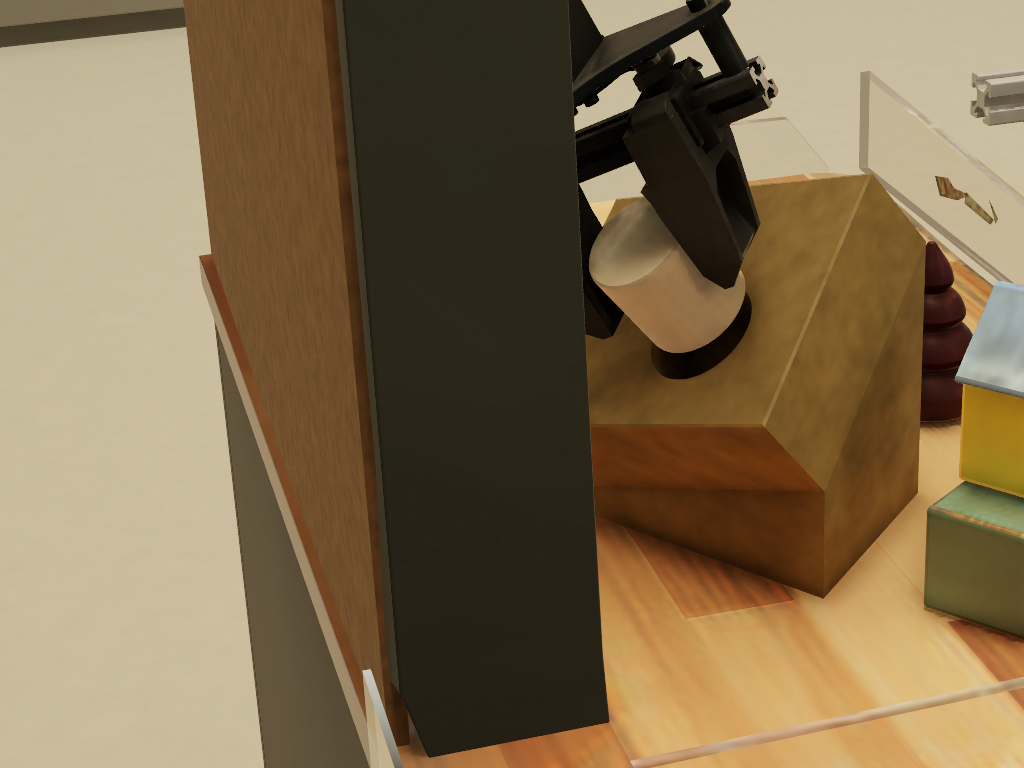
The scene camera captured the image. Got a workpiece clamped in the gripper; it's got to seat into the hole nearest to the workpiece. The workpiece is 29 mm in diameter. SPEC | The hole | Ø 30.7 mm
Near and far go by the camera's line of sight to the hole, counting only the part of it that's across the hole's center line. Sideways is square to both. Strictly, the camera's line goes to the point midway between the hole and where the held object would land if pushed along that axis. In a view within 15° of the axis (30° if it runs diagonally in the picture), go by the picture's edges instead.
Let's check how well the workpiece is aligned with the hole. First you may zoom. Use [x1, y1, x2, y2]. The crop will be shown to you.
[520, 190, 790, 460]
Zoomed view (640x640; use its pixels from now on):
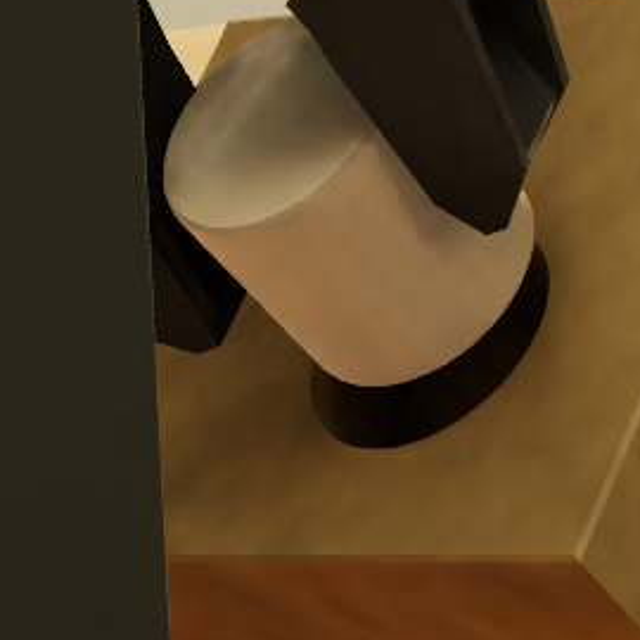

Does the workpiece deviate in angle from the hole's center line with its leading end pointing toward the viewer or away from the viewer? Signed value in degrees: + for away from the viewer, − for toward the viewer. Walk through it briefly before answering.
If it were straight, the workpiece would be seen about 53° from end-on
It's seen about 51° from end-on
Its rear end leans 53 - 51 = 2° toward the viewer, so its leading end points away from the viewer
=> 2

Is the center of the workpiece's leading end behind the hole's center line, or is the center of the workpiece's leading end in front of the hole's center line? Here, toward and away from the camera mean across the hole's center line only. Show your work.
Leading end at (423, 279), hole at (428, 333)
Gap along the axis ≈ 3.5 mm
Pushed straight in, it lands at (441, 298)
Its miss has a component of 16.9 px away from the viewer
Scale that way ≈ 5.56 px/mm
Offset = 16.9 / 5.56 = 3.0 mm
=> behind
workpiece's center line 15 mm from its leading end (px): (349, 200)
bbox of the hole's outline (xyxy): [310, 220, 548, 449]
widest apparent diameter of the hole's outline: 282 px
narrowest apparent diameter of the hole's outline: 171 px
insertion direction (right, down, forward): [0.59, 0.57, 0.57]
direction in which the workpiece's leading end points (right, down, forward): [0.58, 0.55, 0.60]
